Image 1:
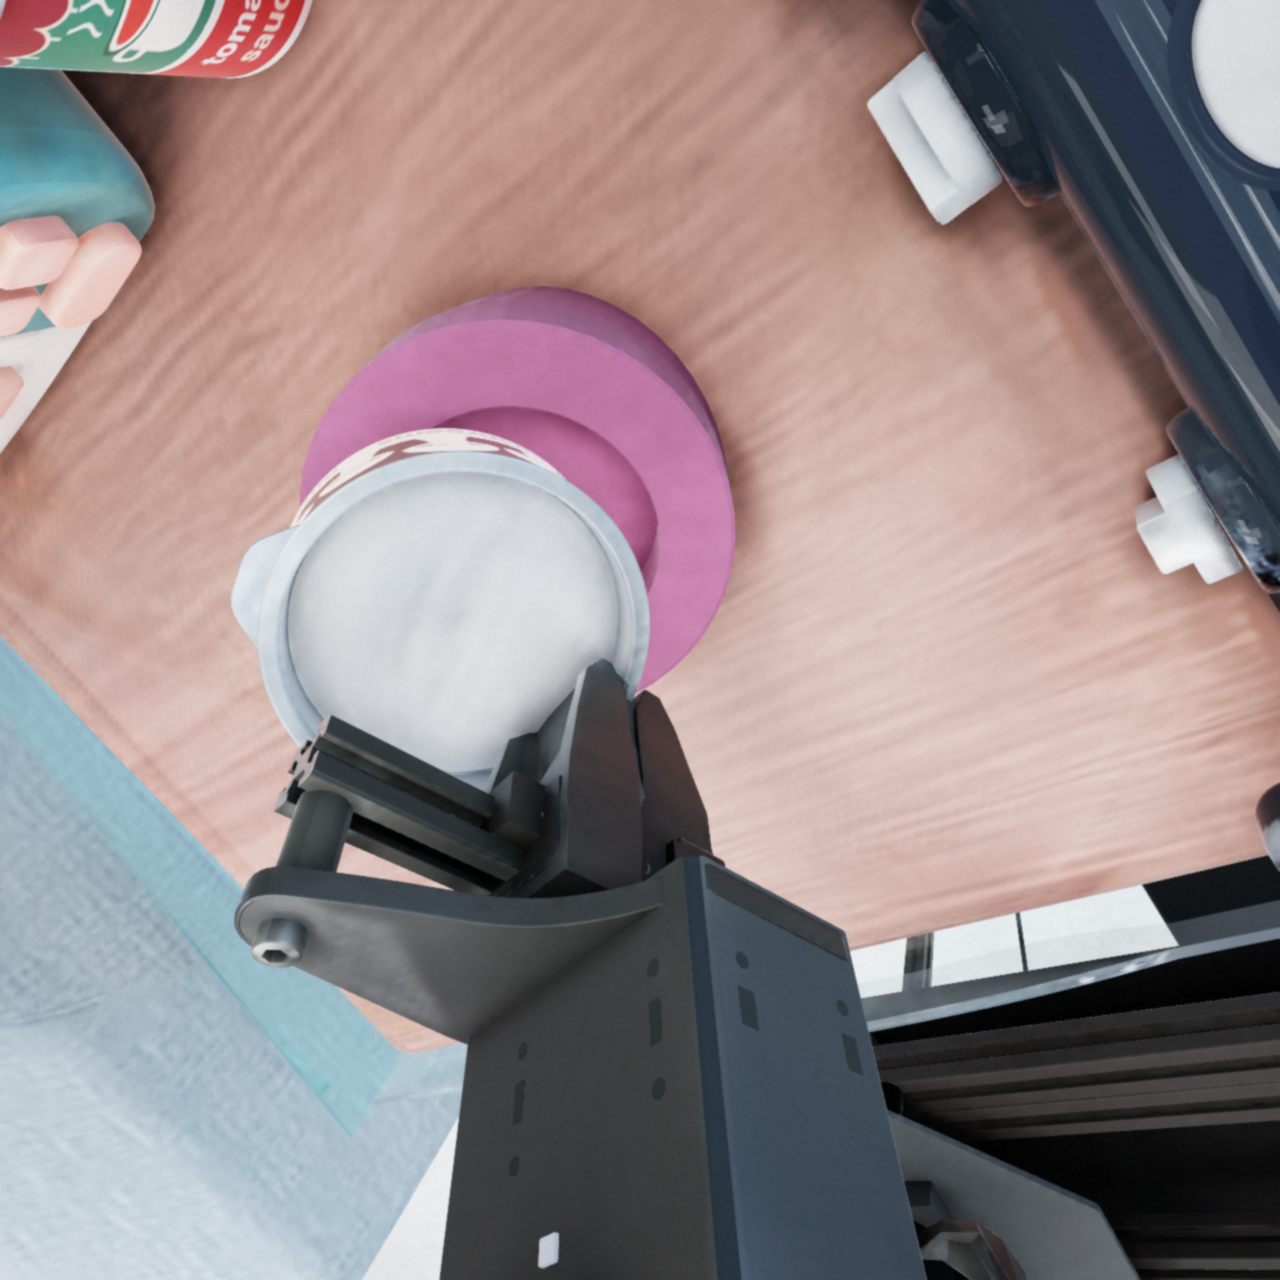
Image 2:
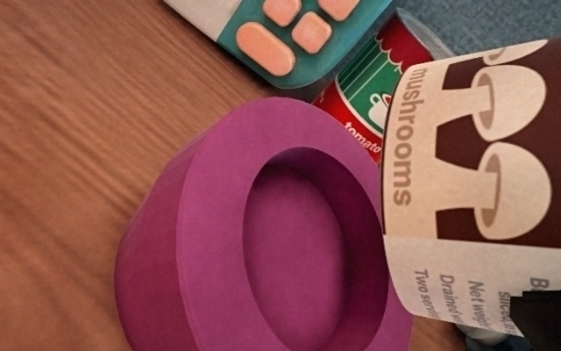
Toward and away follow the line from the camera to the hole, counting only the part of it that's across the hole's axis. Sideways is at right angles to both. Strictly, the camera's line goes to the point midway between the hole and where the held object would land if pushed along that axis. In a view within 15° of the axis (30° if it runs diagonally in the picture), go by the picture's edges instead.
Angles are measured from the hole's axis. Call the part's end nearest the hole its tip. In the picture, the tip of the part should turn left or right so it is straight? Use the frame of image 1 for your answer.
right
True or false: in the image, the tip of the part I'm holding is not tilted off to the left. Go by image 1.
False
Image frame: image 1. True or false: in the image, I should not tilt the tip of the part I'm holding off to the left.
True
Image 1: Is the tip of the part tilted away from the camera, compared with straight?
Yes
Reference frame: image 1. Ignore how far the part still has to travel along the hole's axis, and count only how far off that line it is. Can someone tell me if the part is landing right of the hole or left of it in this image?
It's landing left of it.
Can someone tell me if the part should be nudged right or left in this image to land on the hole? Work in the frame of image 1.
It should be nudged right.
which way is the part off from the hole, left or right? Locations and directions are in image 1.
left
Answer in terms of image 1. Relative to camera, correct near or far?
Far
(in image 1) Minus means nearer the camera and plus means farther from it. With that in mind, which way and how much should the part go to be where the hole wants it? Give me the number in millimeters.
+1.6 mm
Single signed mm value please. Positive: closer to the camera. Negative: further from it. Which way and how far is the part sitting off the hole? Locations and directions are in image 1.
1.6
